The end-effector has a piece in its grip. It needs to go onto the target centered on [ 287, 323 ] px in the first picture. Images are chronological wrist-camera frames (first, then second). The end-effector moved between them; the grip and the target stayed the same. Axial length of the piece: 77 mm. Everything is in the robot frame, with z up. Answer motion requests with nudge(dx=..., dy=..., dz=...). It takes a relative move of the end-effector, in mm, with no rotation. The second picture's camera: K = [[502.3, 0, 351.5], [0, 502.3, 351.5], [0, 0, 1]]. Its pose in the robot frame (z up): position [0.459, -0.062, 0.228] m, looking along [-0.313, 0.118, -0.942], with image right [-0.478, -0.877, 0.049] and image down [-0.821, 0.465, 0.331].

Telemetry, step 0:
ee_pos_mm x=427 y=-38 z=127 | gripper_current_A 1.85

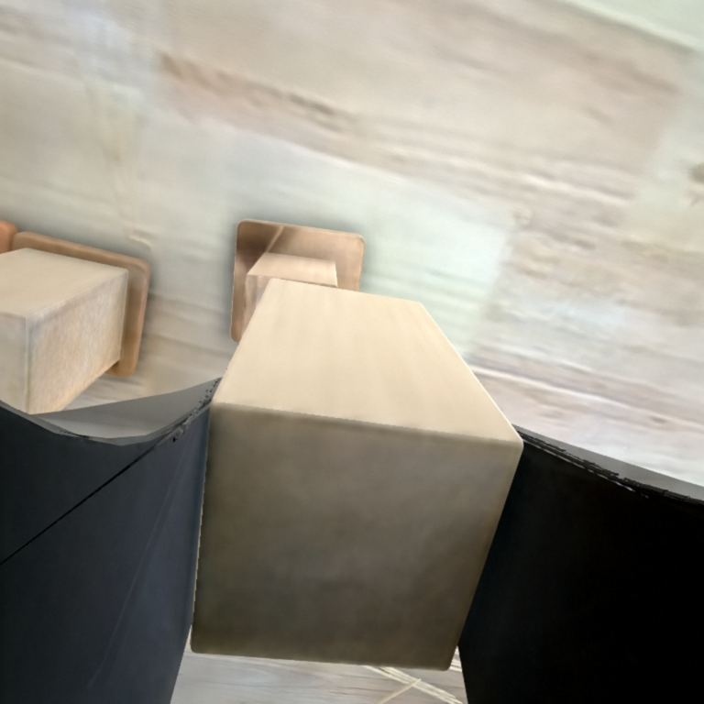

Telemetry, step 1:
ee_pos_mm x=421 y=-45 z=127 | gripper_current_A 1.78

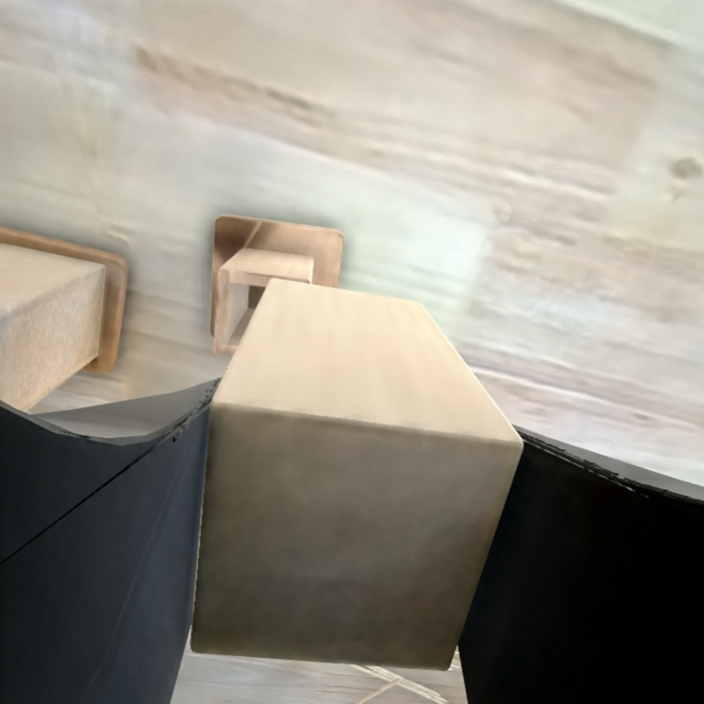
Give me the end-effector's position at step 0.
x=427 y=-38 z=127

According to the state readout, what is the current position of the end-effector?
x=421 y=-45 z=127

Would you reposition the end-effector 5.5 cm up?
nudge(dx=0, dy=0, dz=55)
